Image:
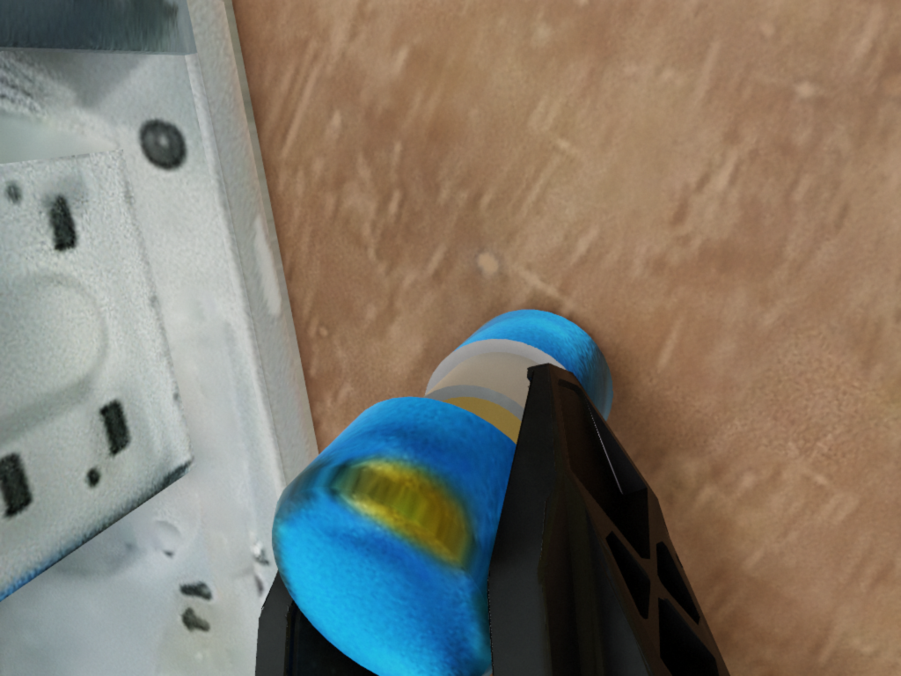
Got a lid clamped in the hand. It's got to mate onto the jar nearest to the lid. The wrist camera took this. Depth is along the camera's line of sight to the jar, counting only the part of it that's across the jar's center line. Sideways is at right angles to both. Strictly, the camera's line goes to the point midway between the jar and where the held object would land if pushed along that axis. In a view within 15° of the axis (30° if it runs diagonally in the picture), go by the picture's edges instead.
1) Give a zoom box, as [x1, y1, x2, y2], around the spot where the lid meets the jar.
[250, 236, 690, 676]
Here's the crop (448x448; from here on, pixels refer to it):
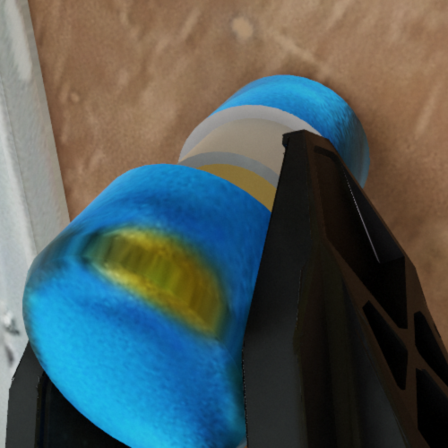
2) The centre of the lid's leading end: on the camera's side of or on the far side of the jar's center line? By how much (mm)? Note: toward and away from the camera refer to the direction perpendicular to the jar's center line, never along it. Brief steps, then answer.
Leading end at [202, 267], jar at [228, 231]
Gap along the axis ≈ 20.2 mm
Pushed straight on, it lands at [248, 206]
Its miss has a component of 32.2 px towards the camera
Scale that way ≈ 5.48 px/mm
Offset = 32.2 / 5.48 = 5.9 mm
So: Camera's side, 5.9 mm
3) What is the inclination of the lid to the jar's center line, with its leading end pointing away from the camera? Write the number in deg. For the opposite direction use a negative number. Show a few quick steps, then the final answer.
Leading end at [202, 267]
10 mm back along its center line: [165, 315]
If it were straight, that would be at [174, 304]
The difference has a component of 15.4 px away from the camera
At about 6.45 px/mm, that's 15.4 / 6.45 = 2.4 mm
Its back end leans asin(2.4 / 10) = 14° that way, so its leading end points towards the camera
So: -14
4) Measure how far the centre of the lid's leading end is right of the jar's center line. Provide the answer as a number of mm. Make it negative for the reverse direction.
0.2
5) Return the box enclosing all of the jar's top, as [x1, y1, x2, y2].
[150, 151, 311, 307]
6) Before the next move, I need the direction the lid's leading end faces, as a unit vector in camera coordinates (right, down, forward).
[0.46, -0.46, 0.76]
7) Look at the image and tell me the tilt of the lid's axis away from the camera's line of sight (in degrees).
49 deg
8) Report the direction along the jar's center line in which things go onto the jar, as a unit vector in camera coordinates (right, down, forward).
[0.35, -0.29, 0.89]
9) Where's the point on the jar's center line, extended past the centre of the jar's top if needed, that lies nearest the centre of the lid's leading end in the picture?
[180, 294]
